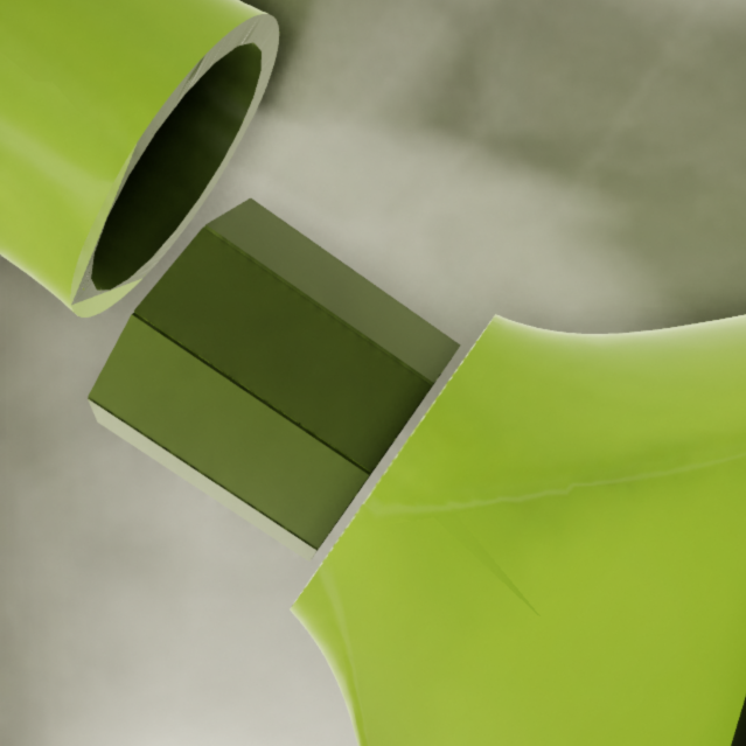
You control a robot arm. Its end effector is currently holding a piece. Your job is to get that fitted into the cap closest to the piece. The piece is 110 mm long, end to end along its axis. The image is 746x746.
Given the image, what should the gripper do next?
Move the piece 6.6 mm toward the top of the picture and 2.5 mm to the far side. Then slide it straight in.
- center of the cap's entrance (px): [179, 169]
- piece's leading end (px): [173, 310]
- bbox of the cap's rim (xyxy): [90, 44, 261, 288]
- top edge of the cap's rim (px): [260, 48]
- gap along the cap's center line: 4.3 mm
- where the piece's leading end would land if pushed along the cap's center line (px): [101, 264]
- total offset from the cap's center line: 7.1 mm
